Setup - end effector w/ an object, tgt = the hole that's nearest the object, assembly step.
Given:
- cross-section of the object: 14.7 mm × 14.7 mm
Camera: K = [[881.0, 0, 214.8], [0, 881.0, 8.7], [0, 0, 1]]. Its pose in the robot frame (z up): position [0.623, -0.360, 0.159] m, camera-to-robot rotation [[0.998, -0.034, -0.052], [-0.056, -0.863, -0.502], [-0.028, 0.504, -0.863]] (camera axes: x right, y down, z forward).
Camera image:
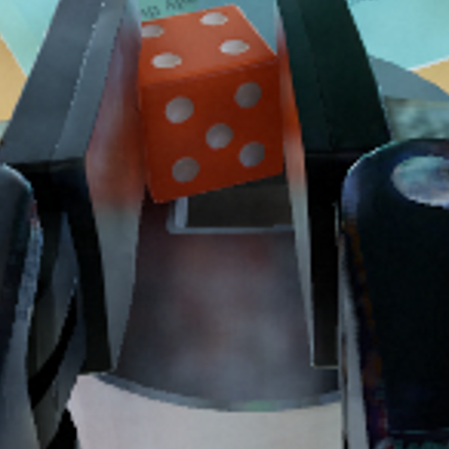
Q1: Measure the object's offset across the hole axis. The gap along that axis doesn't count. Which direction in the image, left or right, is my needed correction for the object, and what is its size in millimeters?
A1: Right, 5.3 mm

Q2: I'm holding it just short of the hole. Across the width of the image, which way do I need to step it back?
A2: To the right.

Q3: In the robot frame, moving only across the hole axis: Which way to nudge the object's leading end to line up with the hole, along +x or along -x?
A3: +x

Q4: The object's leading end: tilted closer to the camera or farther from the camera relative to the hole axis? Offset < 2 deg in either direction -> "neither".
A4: Closer

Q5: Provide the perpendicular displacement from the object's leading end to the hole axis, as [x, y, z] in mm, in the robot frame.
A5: [5.4, 0.0, 2.5]

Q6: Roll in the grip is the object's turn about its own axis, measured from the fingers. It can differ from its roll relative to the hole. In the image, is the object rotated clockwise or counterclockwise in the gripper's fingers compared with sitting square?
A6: counterclockwise

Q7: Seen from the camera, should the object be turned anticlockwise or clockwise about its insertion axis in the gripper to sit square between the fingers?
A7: Clockwise

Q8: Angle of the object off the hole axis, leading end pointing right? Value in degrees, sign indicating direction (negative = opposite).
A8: 1

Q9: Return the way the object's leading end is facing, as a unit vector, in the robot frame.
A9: [0.02, -1.00, 0.09]

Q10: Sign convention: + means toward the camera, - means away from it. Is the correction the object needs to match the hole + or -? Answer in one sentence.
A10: The correction is +.

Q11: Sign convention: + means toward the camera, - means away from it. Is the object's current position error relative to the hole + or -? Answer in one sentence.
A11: The error is -.

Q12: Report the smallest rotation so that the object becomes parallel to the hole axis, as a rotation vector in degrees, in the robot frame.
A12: [5, 0, -1]

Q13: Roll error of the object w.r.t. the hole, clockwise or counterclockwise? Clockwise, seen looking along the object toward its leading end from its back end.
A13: Counterclockwise

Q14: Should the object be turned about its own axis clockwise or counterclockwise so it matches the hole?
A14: Clockwise

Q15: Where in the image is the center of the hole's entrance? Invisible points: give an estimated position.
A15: x=251, y=174

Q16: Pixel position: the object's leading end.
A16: x=202, y=154

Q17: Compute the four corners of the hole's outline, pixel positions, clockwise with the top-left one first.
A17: x=183, y=131, x=318, y=128, x=329, y=224, x=174, y=228

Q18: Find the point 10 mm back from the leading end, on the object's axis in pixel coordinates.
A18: x=195, y=78

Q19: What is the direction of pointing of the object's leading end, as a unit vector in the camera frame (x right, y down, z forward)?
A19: [0.07, 0.90, 0.42]

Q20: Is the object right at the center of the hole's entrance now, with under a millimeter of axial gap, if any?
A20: Yes

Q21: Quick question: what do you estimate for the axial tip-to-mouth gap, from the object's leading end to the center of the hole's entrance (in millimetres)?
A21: 1.0 mm

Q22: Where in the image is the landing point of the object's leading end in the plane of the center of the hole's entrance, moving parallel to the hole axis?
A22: x=203, y=161

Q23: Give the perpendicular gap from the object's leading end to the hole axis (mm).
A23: 6.0 mm
